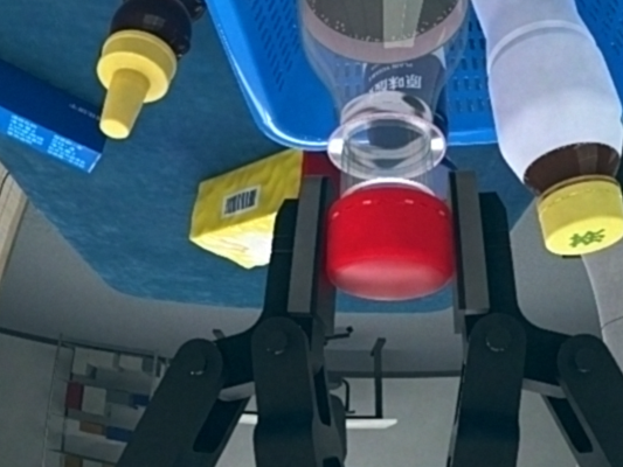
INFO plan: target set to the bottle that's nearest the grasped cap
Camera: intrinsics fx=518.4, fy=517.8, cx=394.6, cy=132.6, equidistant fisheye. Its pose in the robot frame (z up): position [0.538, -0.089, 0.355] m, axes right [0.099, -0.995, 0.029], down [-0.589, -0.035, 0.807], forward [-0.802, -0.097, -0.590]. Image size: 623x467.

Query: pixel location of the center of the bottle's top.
(388, 202)
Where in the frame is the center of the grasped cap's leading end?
(389, 218)
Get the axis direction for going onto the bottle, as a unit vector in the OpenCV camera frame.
[-0.03, -0.81, 0.59]
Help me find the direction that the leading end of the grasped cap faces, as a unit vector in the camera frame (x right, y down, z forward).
[-0.01, -0.79, 0.62]
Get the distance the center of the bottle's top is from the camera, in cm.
13.6 cm
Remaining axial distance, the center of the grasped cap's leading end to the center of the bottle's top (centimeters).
0.61 cm
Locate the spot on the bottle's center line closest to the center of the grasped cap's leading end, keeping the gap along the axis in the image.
(388, 223)
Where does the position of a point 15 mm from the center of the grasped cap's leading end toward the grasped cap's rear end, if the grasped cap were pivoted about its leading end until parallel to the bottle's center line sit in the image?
(391, 274)
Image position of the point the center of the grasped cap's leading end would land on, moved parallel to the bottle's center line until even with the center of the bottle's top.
(389, 197)
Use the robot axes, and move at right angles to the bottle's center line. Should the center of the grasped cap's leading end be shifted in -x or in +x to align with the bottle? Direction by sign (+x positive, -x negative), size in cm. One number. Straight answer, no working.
-0.31
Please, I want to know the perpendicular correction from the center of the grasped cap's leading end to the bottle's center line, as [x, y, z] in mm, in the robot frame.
[-3.1, 0.0, 0.0]
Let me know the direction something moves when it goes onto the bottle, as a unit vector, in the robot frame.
[0.00, 0.00, -1.00]
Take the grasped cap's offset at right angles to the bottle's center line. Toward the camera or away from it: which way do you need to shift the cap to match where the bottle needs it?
Away
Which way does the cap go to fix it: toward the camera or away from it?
Away from the camera, 3.0 mm.
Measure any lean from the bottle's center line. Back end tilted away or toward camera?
toward
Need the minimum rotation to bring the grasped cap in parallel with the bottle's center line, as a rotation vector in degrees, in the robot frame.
[1, -2, 0]
